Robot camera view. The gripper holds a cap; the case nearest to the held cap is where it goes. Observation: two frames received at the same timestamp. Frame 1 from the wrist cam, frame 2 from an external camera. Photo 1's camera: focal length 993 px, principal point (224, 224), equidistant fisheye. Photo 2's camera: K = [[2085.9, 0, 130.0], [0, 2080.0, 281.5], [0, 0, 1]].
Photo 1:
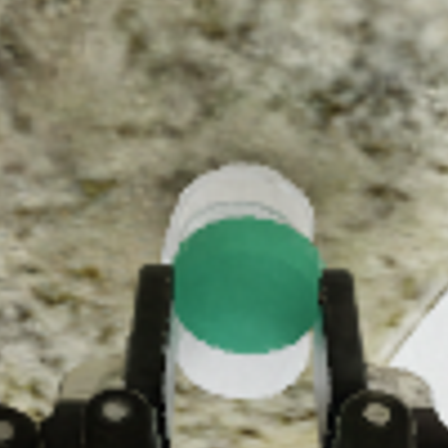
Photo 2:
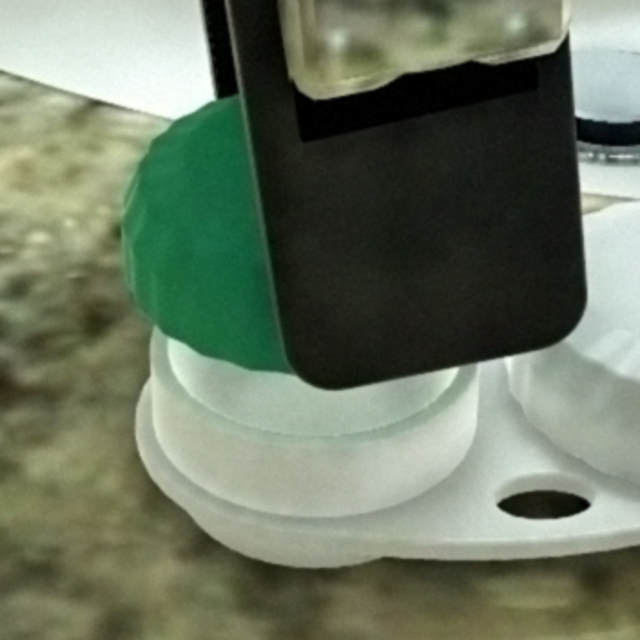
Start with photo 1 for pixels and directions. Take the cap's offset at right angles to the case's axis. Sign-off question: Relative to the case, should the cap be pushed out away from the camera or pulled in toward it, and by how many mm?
In toward the camera, 0.8 mm

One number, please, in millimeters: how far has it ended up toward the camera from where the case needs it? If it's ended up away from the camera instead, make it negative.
-0.8 mm

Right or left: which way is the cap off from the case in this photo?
It's off to the right.
